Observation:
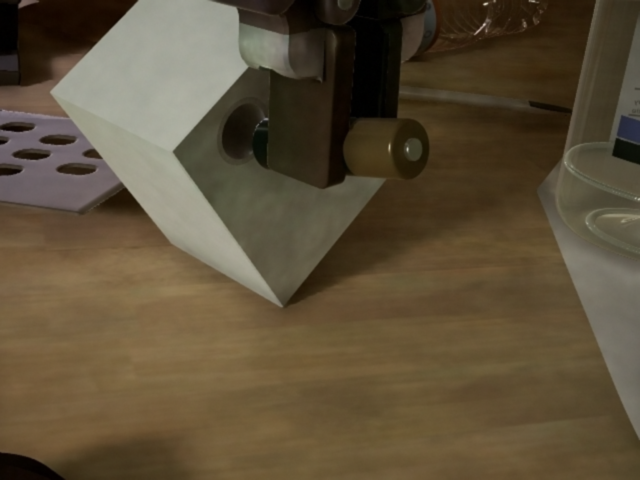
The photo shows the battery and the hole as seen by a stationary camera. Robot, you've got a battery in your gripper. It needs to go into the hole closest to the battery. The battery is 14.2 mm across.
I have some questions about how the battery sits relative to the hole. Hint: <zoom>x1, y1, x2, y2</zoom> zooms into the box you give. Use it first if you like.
<zoom>200, 50, 440, 290</zoom>
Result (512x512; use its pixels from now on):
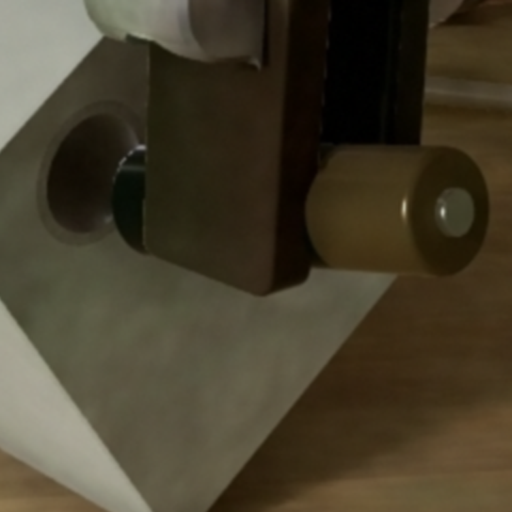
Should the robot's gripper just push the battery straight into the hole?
No. Swing the battery's back end 14° toward the bottom of the picture and 9° away from the viewer, pivoting on its leading end. Then push it straight in.
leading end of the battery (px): (148, 198)
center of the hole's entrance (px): (94, 173)
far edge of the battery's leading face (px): (189, 214)
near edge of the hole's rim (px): (53, 156)
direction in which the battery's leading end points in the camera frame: [-0.70, -0.10, 0.71]
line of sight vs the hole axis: 47°
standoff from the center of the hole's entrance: 10 mm
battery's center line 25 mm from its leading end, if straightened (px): (296, 264)
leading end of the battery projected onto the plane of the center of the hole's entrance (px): (95, 175)
